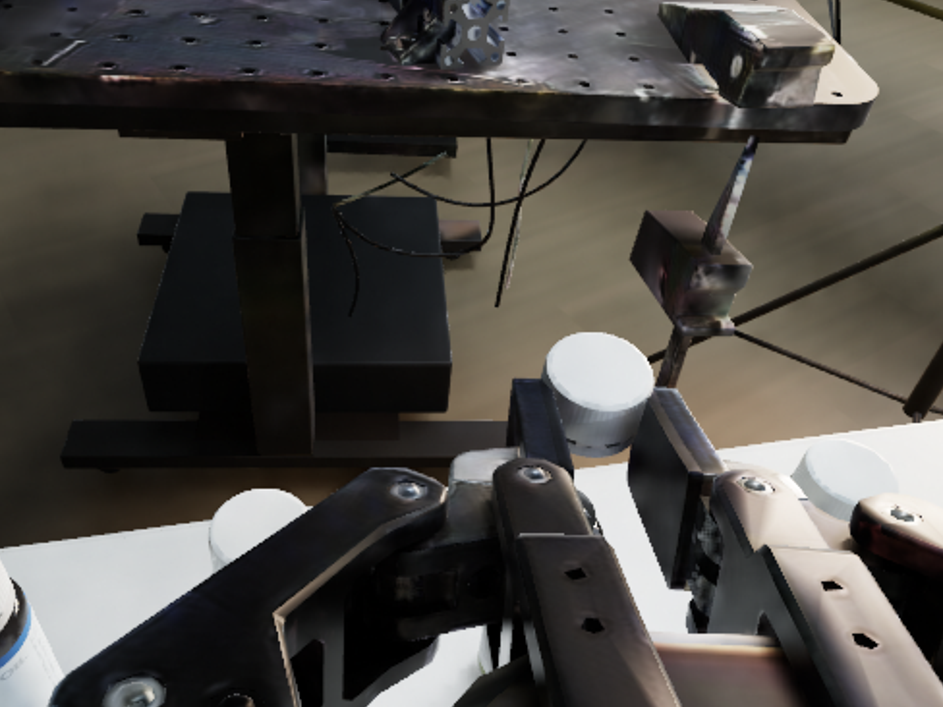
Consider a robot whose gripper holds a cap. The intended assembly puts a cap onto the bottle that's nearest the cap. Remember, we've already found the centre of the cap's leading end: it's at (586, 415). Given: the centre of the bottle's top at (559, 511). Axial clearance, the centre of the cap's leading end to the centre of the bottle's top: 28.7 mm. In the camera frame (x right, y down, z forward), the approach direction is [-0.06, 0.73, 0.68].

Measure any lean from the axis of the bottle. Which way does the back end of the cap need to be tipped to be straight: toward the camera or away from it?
The back end needs to be tipped away from the camera.
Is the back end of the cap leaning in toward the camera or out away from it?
toward
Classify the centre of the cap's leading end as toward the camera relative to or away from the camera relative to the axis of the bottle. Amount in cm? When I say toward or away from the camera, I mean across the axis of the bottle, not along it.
Away, 0.2 cm
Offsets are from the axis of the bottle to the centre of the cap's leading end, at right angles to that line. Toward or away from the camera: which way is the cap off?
Away from the camera
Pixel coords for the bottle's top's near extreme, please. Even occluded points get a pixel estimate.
(552, 540)
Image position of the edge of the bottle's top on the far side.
(566, 484)
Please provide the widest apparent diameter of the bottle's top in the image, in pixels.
74 px
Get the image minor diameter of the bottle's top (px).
57 px
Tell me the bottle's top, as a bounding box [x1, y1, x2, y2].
[524, 482, 595, 541]
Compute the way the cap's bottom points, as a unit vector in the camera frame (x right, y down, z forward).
[-0.05, 0.68, 0.73]
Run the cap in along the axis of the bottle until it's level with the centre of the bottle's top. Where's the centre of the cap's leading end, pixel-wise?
(563, 503)
